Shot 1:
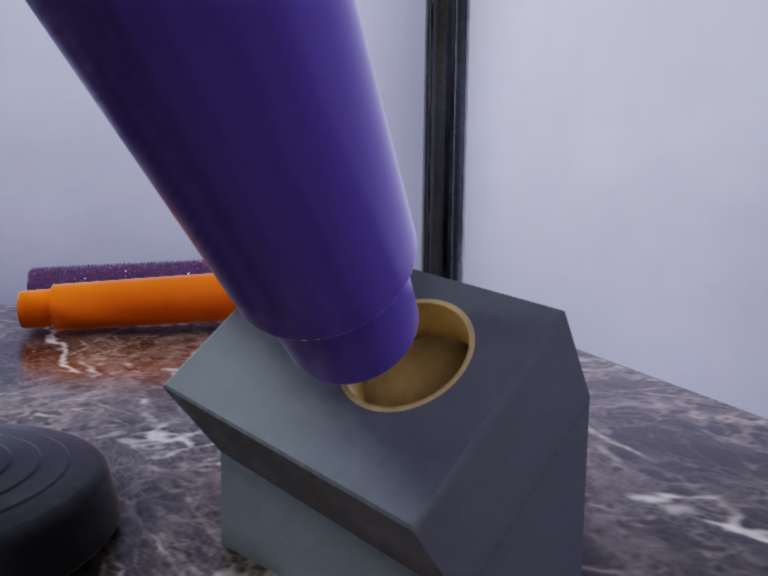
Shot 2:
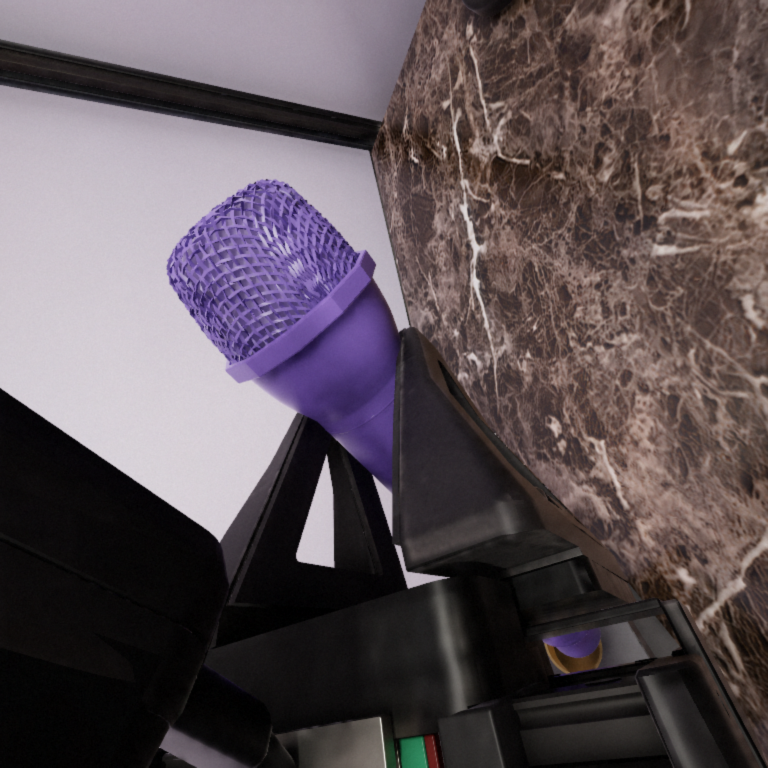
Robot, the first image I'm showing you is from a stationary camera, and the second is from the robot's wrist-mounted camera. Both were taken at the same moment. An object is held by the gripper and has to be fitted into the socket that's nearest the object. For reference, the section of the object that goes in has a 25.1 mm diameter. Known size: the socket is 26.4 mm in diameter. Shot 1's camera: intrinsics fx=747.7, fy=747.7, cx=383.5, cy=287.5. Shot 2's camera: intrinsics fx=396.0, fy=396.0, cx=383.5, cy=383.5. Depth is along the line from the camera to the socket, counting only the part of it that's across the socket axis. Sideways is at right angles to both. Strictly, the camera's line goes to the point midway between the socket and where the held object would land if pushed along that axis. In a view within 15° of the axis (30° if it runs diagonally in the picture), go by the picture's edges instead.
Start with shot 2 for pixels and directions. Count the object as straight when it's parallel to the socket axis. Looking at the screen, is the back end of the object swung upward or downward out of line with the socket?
upward
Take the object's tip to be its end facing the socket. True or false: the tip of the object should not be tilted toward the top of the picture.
False
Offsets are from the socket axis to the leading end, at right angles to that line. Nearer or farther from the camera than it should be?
nearer
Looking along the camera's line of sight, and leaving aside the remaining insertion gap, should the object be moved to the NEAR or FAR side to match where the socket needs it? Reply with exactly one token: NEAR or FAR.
FAR
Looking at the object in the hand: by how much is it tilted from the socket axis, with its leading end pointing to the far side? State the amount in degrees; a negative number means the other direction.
-8
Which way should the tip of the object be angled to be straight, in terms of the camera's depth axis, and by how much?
Away from the camera, 8°
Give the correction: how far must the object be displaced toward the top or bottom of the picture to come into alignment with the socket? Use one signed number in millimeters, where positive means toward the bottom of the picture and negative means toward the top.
+6 mm
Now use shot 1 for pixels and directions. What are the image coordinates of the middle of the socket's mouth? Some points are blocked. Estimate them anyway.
(405, 352)
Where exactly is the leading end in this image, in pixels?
(353, 327)
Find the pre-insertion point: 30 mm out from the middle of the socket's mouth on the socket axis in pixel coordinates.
(347, 243)
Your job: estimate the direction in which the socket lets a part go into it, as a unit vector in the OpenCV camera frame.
[0.35, 0.68, 0.64]
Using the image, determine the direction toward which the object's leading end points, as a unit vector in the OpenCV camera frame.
[0.21, 0.57, 0.79]
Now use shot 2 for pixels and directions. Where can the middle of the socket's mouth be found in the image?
(571, 642)
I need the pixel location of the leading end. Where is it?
(574, 630)
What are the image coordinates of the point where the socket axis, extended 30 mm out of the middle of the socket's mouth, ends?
(551, 632)
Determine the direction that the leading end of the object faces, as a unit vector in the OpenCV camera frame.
[0.58, 0.70, 0.41]
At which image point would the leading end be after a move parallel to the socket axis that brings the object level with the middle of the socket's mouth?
(584, 635)
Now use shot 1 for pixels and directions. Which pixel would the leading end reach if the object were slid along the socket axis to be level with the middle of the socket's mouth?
(384, 380)
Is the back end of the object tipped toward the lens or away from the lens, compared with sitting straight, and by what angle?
Toward the lens, 13°
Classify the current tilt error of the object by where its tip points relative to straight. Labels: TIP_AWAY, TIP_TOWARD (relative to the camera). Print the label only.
TIP_AWAY
